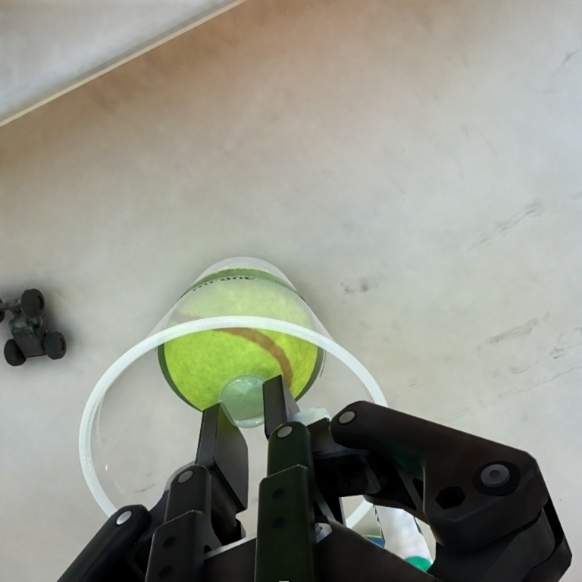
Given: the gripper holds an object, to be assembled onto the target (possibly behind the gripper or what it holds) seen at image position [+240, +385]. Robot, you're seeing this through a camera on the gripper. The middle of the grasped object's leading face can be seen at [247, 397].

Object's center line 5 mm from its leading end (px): [247, 404]
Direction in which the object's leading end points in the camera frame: [-0.07, -0.28, 0.96]
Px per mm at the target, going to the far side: 2.3
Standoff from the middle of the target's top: 5.7 mm
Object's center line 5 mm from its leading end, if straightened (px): [247, 405]
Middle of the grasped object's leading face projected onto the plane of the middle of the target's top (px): [247, 388]

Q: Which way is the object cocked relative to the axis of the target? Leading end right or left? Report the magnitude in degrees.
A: 1 deg right

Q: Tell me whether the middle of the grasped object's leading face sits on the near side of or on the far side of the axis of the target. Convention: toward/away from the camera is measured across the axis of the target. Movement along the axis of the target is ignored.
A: Far side

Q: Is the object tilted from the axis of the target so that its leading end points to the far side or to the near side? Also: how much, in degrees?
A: 7 deg to the far side

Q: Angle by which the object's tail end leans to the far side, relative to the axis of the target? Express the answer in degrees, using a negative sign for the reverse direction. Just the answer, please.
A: -7
